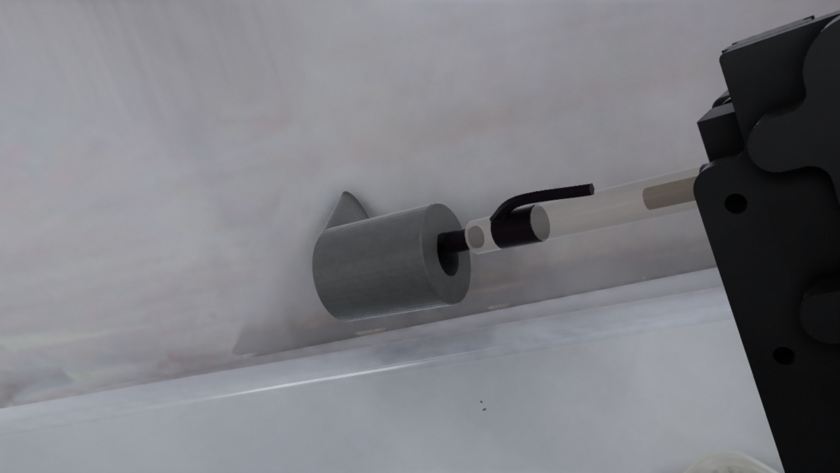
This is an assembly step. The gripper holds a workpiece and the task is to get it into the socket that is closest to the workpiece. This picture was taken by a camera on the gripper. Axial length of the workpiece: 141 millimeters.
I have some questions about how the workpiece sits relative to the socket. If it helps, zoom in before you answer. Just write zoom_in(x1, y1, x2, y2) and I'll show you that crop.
zoom_in(390, 120, 580, 310)
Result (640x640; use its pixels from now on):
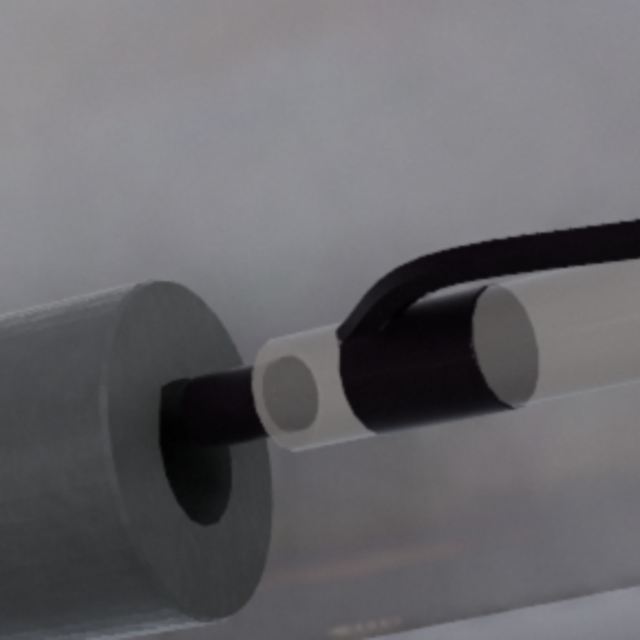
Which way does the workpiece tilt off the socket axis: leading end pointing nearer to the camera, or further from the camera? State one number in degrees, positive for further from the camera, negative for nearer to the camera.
11
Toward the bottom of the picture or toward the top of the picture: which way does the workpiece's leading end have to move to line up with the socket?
Down
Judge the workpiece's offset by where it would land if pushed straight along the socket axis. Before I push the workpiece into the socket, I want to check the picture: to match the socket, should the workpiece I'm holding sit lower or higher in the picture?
lower
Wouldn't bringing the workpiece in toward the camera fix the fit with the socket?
No
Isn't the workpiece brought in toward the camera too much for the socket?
Yes
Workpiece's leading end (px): (203, 413)
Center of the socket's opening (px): (194, 448)
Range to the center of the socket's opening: 23.2 cm
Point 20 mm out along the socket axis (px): (381, 411)
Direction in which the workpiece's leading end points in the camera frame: [-0.75, 0.18, 0.64]
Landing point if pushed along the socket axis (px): (173, 419)
